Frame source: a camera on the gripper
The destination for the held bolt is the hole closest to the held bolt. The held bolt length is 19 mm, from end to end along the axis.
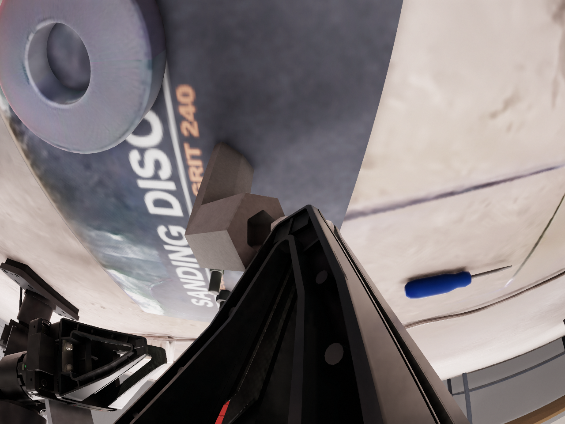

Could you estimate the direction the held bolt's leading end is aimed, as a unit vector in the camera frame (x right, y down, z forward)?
[-0.70, 0.10, 0.71]

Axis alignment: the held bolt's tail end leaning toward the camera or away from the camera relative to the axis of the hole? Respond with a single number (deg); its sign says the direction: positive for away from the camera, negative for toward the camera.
-1

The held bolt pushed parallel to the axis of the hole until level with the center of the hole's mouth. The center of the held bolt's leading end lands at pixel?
(278,232)

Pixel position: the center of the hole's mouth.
(263,232)

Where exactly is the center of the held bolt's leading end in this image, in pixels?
(279,232)

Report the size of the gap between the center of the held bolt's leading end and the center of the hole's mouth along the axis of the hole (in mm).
0 mm

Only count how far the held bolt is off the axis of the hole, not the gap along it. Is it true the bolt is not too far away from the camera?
No

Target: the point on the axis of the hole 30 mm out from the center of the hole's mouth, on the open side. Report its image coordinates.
(351,222)

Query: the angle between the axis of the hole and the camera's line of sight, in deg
41°

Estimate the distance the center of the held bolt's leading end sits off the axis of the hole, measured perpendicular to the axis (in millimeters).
7 mm
